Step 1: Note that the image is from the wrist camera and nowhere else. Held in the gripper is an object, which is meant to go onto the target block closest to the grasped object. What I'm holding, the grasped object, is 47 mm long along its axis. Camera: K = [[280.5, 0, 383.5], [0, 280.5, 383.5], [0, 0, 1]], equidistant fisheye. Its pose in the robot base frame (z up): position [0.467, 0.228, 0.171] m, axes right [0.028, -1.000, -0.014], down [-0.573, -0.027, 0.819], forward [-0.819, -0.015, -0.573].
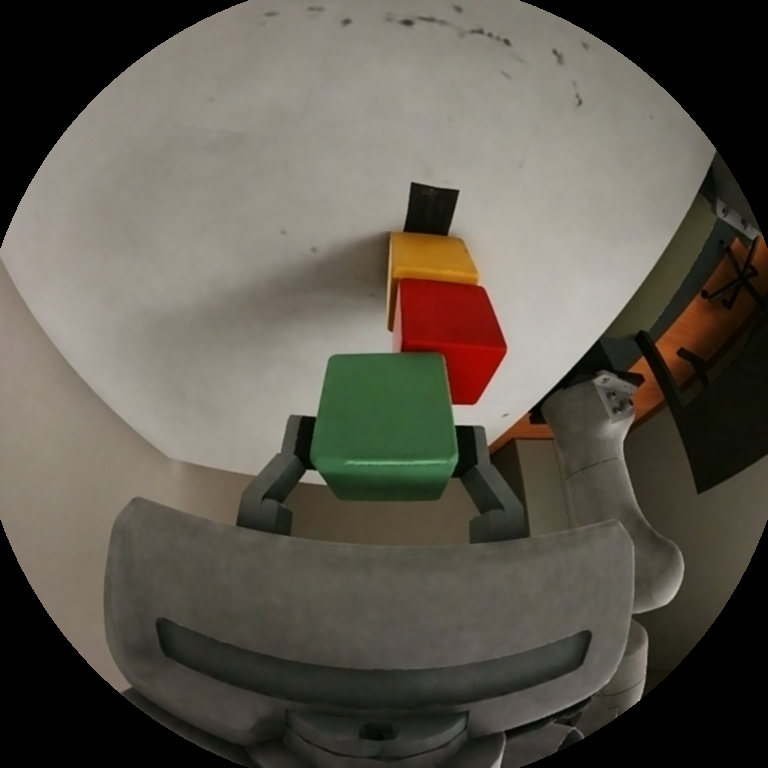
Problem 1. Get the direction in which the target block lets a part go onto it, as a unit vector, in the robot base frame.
[0.00, 0.00, -1.00]

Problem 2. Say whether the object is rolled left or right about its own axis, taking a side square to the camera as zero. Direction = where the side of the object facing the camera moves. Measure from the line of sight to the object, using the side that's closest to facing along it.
left
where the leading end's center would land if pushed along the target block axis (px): (388, 383)
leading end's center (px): (388, 387)
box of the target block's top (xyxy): [392, 341, 510, 406]

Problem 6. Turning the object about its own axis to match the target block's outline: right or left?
right

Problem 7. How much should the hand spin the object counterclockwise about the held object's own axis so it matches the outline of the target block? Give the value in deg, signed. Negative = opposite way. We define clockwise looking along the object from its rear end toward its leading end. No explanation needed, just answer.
-6
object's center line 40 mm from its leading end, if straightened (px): (387, 471)

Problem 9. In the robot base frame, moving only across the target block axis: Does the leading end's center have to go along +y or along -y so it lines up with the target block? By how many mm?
-y, 26.9 mm

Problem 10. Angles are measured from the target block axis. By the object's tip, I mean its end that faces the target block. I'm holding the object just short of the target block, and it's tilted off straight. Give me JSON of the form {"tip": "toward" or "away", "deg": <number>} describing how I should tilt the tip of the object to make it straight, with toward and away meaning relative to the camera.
{"tip": "toward", "deg": 4}

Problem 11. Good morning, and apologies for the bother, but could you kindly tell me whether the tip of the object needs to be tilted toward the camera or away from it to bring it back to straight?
Toward
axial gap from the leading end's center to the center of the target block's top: 2.3 mm
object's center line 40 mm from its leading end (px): (386, 468)
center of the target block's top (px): (446, 379)

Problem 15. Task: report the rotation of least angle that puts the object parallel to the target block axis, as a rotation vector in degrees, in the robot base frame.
[1, -4, 0]

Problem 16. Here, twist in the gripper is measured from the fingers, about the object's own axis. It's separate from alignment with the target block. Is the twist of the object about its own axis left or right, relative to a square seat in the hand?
left
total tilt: 4 degrees
